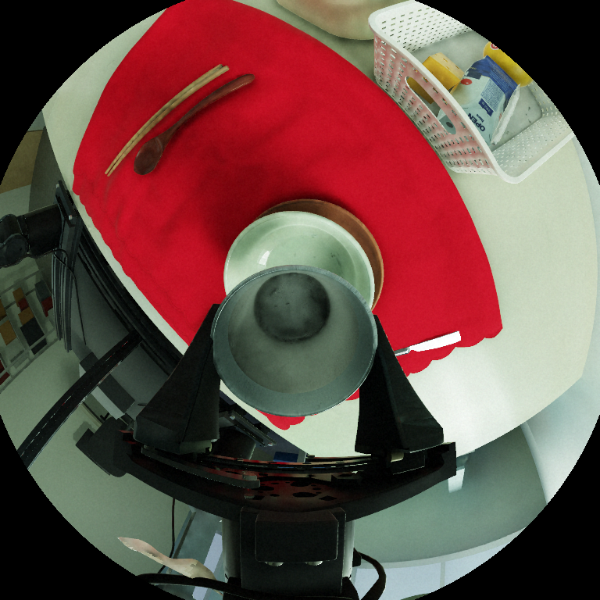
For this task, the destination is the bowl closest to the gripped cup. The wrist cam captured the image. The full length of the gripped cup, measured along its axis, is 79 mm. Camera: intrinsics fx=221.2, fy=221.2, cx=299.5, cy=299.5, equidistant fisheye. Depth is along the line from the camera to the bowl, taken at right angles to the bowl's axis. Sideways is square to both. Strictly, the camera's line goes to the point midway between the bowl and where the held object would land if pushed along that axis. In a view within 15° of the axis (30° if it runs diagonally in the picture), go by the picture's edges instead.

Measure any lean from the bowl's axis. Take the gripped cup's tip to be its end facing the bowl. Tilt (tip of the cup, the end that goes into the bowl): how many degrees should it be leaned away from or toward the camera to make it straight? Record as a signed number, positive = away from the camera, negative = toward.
-18.6°
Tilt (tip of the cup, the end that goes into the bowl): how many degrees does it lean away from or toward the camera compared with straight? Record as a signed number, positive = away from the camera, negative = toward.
18.6°
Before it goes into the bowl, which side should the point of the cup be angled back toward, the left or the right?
It should be angled back toward the right.
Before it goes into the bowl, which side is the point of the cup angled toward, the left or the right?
It's angled toward the left.
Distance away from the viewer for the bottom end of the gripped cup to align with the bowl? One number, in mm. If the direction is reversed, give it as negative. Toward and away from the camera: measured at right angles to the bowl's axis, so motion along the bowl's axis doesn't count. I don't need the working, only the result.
-7.2
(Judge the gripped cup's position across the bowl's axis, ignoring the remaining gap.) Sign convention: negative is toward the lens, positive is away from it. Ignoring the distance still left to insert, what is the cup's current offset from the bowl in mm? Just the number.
7.2
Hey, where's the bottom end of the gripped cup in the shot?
(291, 307)
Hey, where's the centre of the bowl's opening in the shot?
(294, 292)
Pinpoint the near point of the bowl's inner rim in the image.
(327, 223)
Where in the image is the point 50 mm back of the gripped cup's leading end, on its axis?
(293, 330)
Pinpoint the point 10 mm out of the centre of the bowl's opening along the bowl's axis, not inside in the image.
(291, 297)
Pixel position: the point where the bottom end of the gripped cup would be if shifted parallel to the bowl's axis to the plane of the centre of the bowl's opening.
(294, 301)
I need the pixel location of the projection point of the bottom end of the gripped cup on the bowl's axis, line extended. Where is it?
(290, 298)
